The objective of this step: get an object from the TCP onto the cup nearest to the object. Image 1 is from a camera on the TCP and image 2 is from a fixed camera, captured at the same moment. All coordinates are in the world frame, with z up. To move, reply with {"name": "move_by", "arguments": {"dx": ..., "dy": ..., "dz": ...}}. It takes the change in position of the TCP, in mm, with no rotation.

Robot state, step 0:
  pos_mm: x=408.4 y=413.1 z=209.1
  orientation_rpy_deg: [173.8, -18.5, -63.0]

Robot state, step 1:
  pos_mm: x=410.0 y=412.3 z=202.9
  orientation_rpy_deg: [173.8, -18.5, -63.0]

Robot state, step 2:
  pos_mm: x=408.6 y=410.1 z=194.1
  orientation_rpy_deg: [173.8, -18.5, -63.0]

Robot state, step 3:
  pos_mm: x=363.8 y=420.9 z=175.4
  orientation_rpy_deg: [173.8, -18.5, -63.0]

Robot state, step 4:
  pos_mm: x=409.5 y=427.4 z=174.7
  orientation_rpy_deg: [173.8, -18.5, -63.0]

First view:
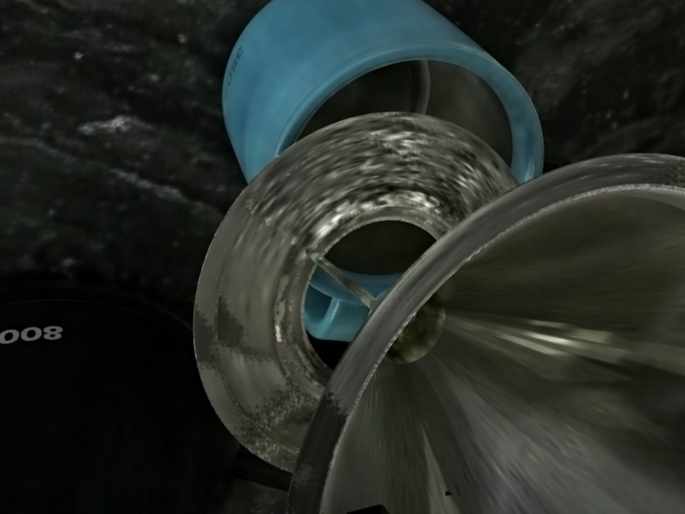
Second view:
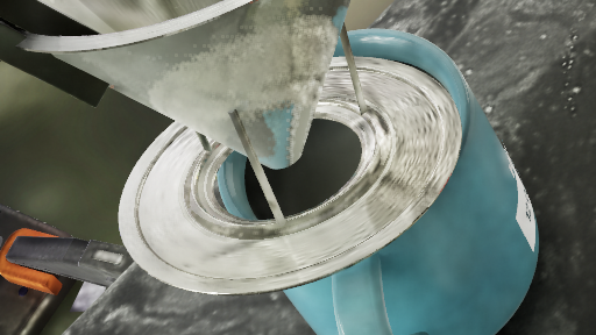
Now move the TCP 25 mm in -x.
{"name": "move_by", "arguments": {"dx": -25.0, "dy": 0.0, "dz": 0.0}}
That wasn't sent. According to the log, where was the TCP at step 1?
x=410.0 y=412.3 z=202.9
